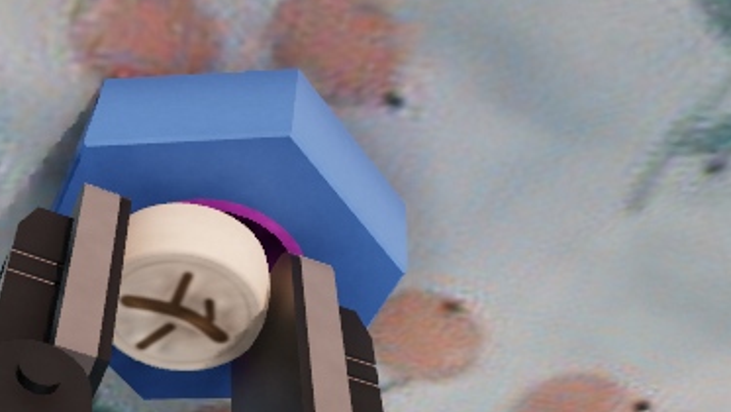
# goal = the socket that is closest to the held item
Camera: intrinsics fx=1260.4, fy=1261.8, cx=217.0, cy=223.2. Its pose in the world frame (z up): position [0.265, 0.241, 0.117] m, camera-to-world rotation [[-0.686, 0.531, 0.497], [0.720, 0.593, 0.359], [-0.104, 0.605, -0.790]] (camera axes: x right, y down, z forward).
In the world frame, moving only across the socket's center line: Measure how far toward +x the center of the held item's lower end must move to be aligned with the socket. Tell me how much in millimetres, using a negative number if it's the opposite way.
1.3

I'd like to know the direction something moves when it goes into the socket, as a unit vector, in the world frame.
[0.00, 0.00, -1.00]

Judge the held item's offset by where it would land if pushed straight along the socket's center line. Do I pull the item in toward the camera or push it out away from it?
Push it out away from the camera, 4.6 mm.

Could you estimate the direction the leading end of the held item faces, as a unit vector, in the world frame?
[-0.01, -0.07, -1.00]

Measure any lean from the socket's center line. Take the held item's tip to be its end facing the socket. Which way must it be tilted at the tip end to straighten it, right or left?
right

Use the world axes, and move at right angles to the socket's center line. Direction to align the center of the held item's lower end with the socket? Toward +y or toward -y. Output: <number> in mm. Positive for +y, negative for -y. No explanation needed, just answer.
6.1

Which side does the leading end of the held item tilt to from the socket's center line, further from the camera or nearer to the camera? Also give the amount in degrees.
3 degrees nearer
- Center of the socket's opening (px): (210, 279)
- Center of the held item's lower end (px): (184, 264)
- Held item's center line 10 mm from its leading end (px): (178, 313)
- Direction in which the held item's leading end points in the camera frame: [0.06, -0.65, 0.75]
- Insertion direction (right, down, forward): [0.10, -0.60, 0.79]
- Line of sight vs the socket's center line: 40 degrees
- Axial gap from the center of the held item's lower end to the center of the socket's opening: 3.2 mm
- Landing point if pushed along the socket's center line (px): (186, 251)
